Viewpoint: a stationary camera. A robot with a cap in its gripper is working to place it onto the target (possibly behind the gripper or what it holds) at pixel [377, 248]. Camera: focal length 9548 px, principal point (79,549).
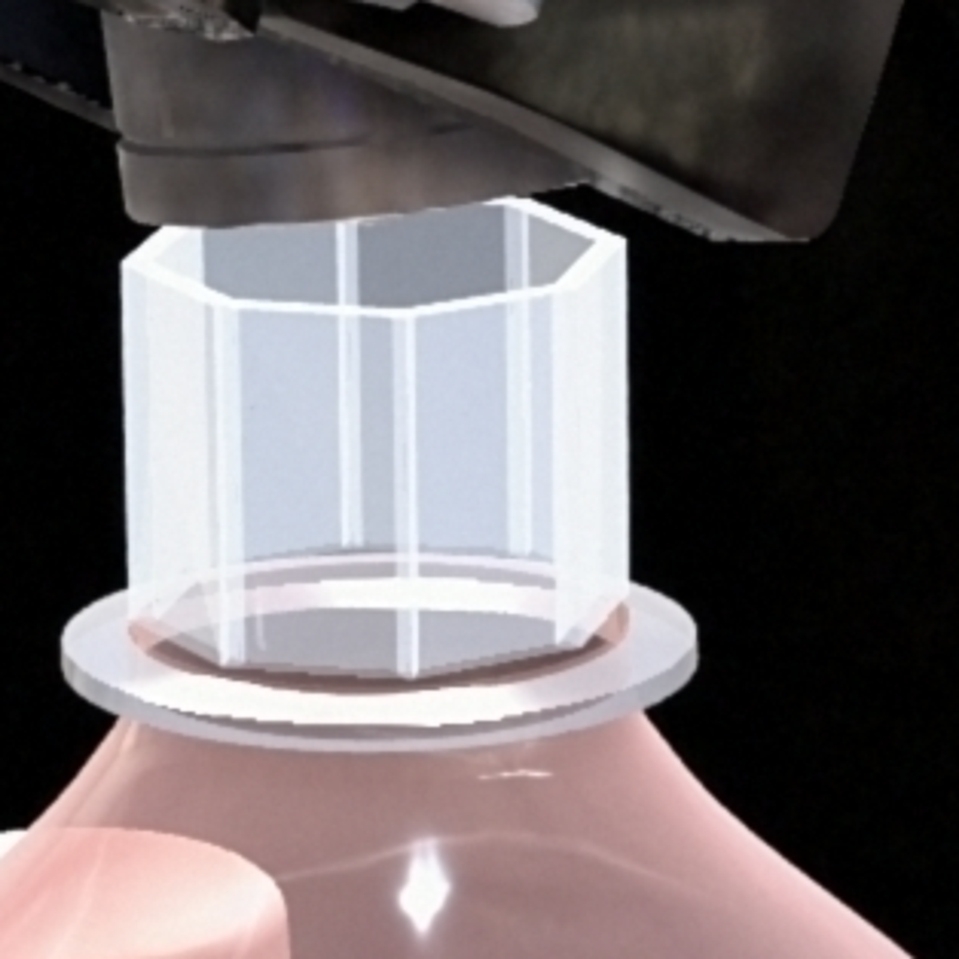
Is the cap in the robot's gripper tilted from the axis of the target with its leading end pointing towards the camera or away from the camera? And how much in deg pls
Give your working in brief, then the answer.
If it were straight, the cap would be seen about 75° from end-on
It's seen about 82° from end-on
Its upper end leans 82 - 75 = 7° away from the camera, so its leading end points towards the camera
=> 7° towards
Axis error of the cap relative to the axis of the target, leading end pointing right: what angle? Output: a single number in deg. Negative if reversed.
+8
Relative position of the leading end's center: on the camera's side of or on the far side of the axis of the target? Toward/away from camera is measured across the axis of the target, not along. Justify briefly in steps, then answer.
Leading end at (427,178), target at (377,248)
Gap along the axis ≈ 3.0 mm
Pushed straight on, it lands at (428,232)
Its miss has a component of 14.7 px away from the camera
Scale that way ≈ 4.88 px/mm
Offset = 14.7 / 4.88 = 3.0 mm
=> far side
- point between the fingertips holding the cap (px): (638,54)
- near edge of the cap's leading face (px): (424,220)
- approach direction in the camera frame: [0.04, 0.96, 0.29]
